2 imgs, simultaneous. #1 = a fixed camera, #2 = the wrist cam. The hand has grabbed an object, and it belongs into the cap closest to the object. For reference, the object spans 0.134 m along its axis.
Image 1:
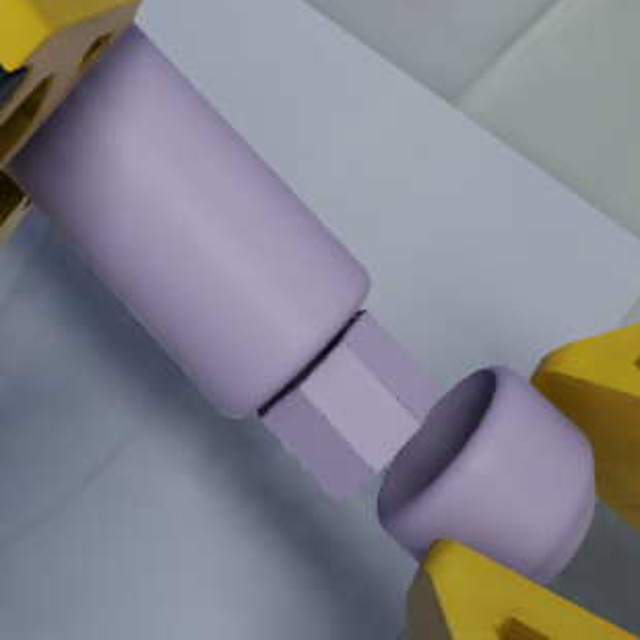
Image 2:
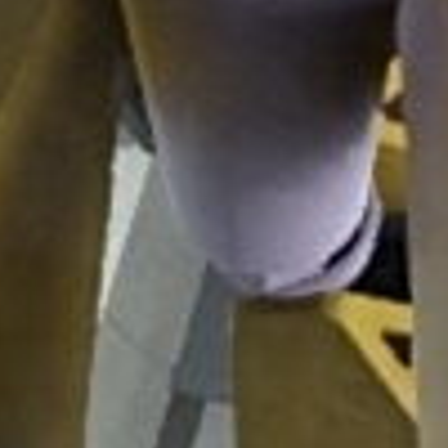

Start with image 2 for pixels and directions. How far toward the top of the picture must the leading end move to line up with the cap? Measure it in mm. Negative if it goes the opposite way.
3.2

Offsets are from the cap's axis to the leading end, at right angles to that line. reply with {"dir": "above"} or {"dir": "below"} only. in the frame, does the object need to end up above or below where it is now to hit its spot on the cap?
{"dir": "above"}

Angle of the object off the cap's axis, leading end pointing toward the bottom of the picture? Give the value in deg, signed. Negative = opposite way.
5

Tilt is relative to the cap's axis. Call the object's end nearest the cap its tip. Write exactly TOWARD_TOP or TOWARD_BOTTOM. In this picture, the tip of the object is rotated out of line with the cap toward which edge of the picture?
TOWARD_BOTTOM
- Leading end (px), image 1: [384, 441]
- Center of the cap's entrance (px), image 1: [438, 437]
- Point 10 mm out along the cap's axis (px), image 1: [368, 372]
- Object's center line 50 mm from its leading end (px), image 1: [73, 102]
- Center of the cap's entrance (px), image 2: [291, 207]
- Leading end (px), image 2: [269, 225]
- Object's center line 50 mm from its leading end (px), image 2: [264, 43]
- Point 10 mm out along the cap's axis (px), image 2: [292, 187]
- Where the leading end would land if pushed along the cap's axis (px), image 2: [269, 232]
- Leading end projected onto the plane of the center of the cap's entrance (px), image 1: [411, 466]
